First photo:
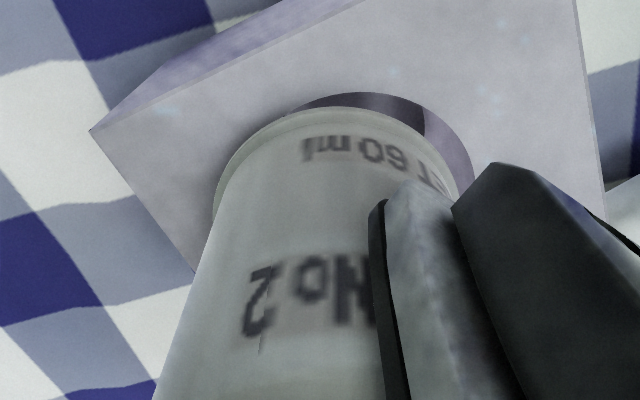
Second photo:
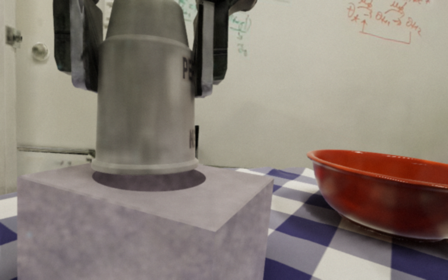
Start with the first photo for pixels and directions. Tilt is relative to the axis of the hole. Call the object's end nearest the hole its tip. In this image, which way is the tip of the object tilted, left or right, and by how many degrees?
Right, 4 degrees
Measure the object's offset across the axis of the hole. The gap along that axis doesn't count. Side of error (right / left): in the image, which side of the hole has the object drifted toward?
Left
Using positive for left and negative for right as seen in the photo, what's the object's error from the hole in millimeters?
+4 mm
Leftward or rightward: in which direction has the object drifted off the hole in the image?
Leftward
